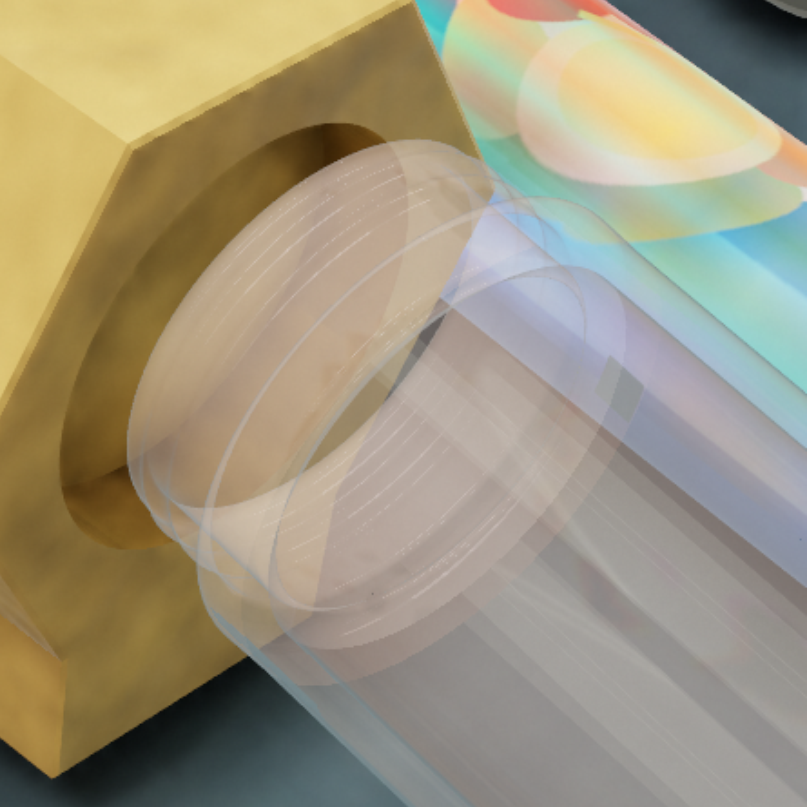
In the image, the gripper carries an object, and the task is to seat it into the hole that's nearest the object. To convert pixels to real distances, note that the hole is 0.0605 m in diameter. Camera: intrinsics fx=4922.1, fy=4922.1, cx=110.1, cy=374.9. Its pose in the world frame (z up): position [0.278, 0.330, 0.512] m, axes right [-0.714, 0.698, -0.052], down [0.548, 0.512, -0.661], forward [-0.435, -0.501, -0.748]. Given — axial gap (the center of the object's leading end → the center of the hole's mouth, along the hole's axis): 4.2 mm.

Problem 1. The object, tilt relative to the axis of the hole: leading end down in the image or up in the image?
Up
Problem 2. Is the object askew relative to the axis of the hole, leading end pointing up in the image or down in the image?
Up
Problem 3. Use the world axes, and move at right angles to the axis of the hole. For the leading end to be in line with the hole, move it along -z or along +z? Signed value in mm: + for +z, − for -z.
2
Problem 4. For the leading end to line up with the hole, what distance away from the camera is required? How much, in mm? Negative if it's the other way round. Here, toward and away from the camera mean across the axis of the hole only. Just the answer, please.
-5
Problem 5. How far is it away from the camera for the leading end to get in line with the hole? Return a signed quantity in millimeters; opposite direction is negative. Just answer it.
-5
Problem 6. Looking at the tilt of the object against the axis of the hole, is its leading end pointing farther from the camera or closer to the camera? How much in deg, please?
Farther, 1°
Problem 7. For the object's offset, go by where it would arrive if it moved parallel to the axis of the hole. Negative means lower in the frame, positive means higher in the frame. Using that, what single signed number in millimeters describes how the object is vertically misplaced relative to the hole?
+6 mm
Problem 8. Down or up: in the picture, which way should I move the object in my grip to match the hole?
down
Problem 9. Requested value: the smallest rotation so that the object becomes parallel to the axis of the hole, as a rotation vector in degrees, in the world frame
[2, 0, 5]
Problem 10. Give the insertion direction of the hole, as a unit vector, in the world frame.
[0.00, -1.00, 0.00]
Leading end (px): (306, 331)
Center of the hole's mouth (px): (238, 339)
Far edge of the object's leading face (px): (397, 397)
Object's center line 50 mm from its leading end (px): (583, 579)
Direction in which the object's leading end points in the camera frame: [-0.63, -0.59, 0.51]
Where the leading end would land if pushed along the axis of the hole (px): (282, 314)
